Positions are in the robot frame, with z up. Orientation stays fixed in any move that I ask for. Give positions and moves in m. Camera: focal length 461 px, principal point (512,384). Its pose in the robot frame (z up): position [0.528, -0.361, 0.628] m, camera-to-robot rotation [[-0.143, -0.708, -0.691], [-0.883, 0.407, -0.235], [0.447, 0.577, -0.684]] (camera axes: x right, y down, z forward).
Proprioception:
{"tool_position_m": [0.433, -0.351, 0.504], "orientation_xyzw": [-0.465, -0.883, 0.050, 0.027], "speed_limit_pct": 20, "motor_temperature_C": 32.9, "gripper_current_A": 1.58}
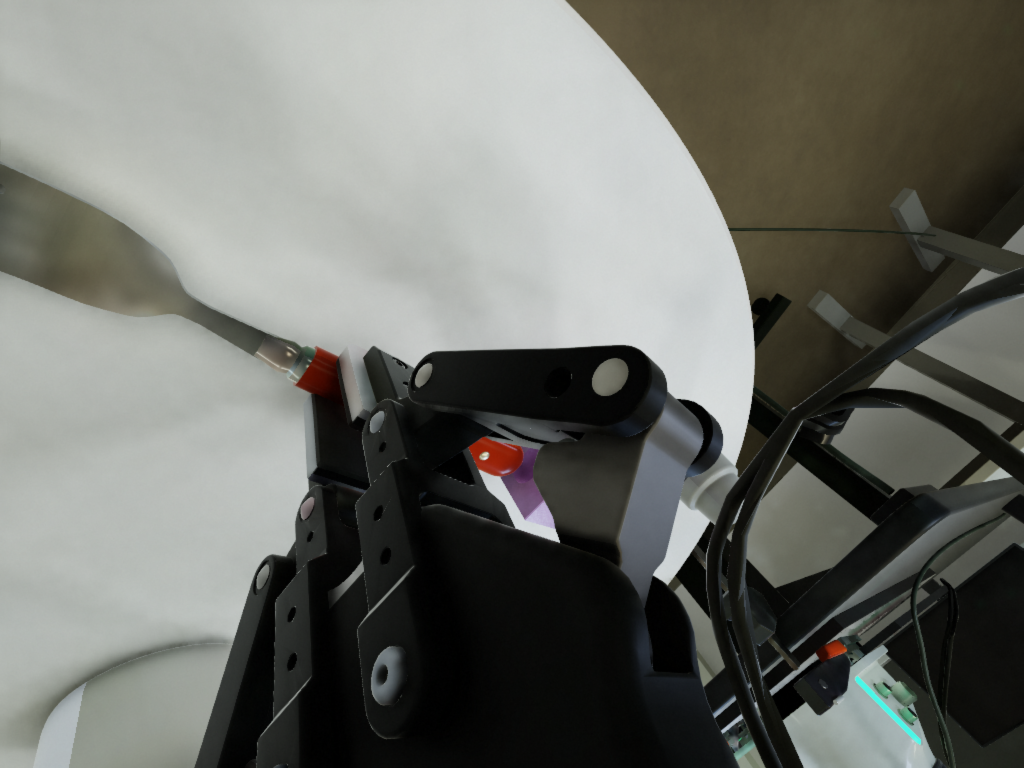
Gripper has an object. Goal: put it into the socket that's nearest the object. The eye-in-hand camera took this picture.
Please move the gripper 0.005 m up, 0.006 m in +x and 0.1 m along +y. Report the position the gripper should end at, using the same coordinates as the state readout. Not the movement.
[0.439, -0.251, 0.509]
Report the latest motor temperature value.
32.9 C
